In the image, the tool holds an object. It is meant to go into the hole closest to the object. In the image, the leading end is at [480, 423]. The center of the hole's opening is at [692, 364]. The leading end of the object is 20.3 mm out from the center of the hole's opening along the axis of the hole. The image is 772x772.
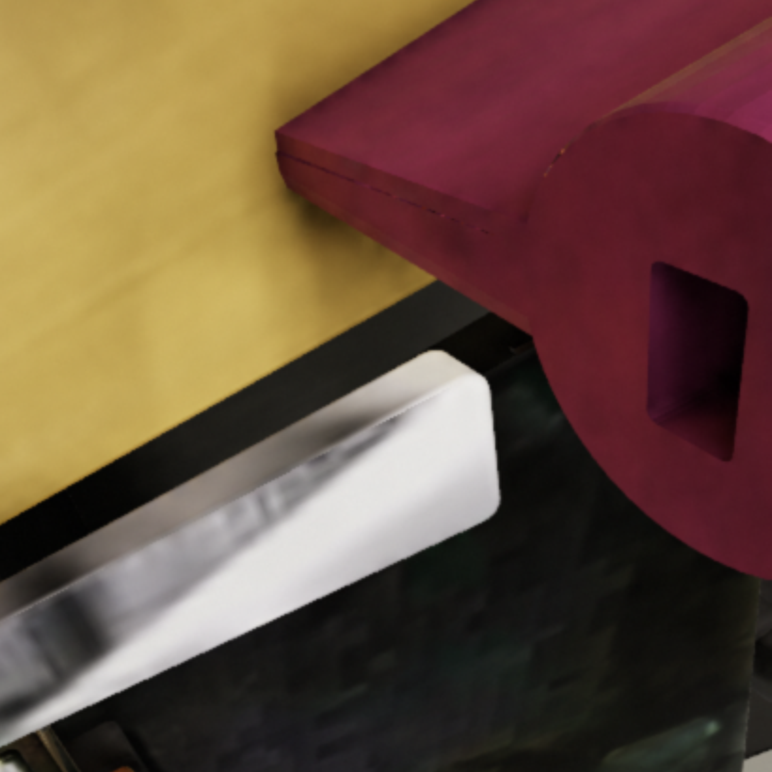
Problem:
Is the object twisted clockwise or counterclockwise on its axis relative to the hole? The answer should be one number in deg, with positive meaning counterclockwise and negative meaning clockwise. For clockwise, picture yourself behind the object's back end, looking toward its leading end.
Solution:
5
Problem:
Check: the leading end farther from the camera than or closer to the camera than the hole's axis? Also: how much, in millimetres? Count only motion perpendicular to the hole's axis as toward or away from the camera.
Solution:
closer, 8.3 mm
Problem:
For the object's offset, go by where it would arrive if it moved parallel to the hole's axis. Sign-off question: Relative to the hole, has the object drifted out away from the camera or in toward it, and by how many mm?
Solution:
In toward the camera, 8.3 mm
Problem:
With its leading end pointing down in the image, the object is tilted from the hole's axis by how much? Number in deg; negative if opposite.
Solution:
1
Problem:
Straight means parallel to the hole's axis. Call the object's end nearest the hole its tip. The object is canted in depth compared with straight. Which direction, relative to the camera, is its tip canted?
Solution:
Toward the camera
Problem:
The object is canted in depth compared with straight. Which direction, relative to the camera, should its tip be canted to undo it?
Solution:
Away from the camera
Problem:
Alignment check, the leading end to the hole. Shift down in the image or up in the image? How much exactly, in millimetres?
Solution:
down, 4.2 mm
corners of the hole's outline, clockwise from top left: [651, 257], [750, 296], [731, 466], [646, 418]
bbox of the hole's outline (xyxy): [646, 257, 750, 466]
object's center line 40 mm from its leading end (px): [80, 623]
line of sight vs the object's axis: 72 degrees
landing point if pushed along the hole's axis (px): [726, 295]
